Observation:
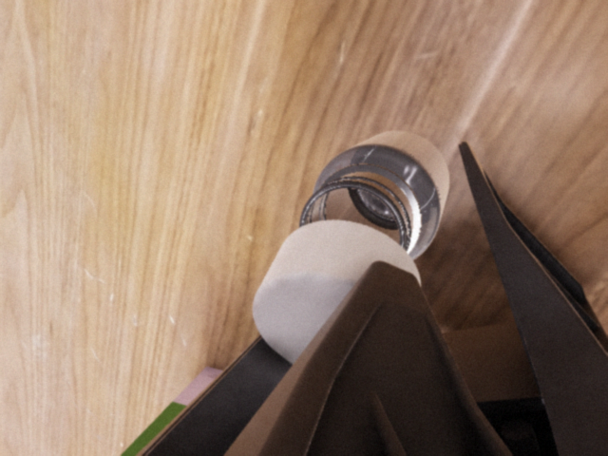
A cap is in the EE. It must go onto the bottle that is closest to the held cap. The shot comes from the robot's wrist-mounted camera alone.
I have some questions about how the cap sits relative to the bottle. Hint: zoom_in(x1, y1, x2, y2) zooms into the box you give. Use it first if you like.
zoom_in(220, 90, 510, 380)
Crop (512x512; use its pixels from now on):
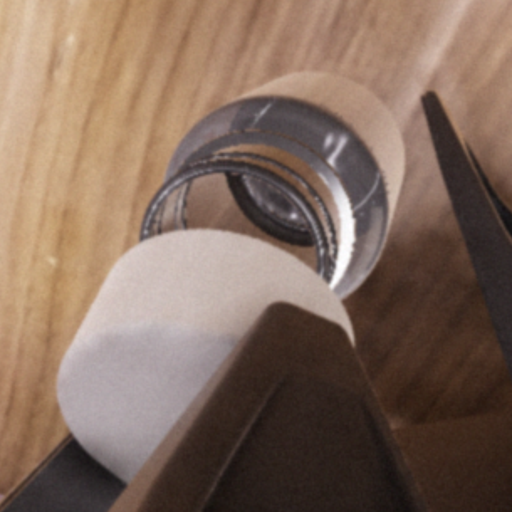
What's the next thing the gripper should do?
Swing the cap's rear end 3° left and 18° up in the image, pivoting on its leading end. Shift the cap 4.5 mm left and 4.5 mm up in the image. Then push it straight on.
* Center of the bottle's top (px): (228, 258)
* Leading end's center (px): (222, 331)
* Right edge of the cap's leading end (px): (354, 349)
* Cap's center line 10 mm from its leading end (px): (205, 382)
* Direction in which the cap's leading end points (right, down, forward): [0.30, -0.60, 0.74]
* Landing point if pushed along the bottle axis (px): (252, 287)
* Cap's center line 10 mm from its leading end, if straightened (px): (201, 363)
